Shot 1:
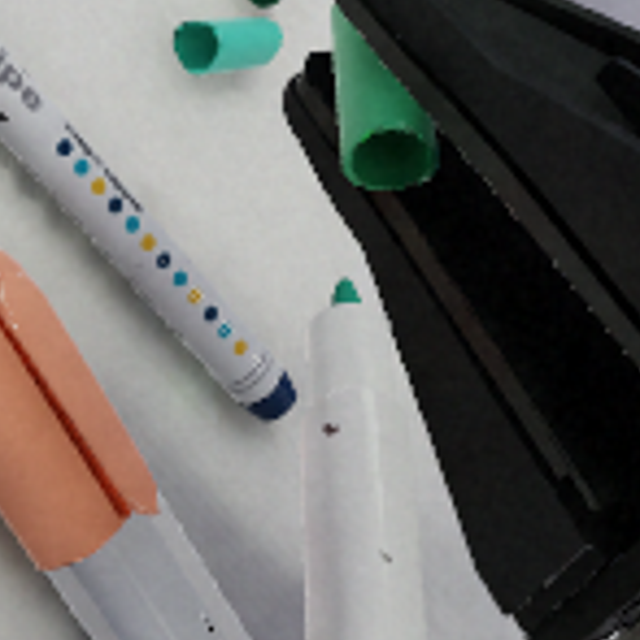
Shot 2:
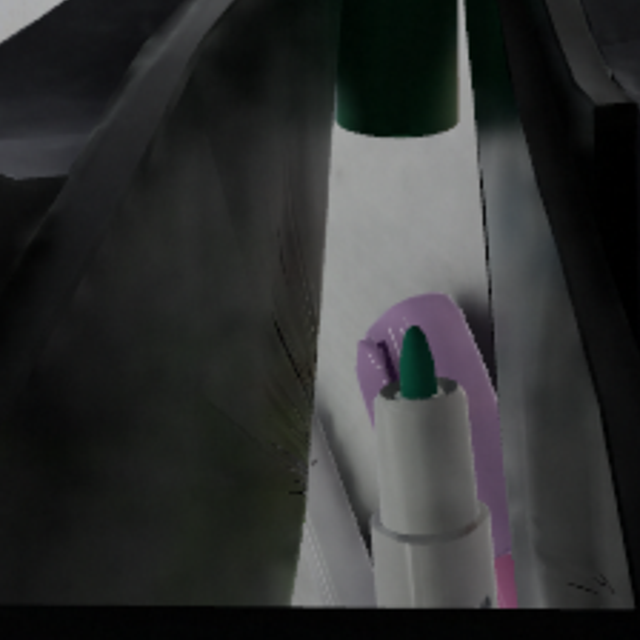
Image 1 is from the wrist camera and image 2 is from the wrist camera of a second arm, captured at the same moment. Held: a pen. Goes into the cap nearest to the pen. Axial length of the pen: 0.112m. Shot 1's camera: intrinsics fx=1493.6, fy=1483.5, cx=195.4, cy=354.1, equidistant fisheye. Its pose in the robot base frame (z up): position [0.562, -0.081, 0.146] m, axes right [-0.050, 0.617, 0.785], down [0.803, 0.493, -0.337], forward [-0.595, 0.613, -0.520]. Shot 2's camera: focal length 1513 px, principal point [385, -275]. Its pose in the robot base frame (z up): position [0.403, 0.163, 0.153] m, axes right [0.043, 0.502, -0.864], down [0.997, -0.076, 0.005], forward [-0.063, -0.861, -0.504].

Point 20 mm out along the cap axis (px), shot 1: [404, 280]
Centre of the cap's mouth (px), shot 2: [397, 127]
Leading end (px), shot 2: [413, 325]
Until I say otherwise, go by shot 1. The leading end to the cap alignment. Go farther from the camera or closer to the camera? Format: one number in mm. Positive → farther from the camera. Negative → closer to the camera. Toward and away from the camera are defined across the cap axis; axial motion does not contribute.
2
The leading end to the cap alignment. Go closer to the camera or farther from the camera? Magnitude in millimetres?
Farther, 2 mm
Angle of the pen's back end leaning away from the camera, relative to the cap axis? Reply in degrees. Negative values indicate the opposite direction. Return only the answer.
5.8
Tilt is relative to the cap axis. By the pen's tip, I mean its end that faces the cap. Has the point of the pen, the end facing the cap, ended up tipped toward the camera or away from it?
Toward the camera
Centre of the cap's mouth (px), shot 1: [391, 159]
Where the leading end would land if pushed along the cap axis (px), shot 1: [334, 153]
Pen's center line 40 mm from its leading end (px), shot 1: [364, 602]
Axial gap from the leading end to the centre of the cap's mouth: 21 mm
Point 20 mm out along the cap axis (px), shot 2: [397, 339]
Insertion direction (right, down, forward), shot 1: [0.01, -0.78, 0.62]
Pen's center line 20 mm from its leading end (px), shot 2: [431, 536]
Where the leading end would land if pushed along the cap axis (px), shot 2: [413, 115]
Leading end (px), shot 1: [344, 279]
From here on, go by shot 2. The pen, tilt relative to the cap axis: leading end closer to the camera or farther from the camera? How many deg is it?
Farther, 2.6°
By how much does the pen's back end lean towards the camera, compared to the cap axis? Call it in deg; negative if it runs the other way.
2.6
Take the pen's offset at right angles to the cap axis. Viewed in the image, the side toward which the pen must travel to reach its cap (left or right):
Left
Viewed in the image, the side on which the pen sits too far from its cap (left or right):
Right
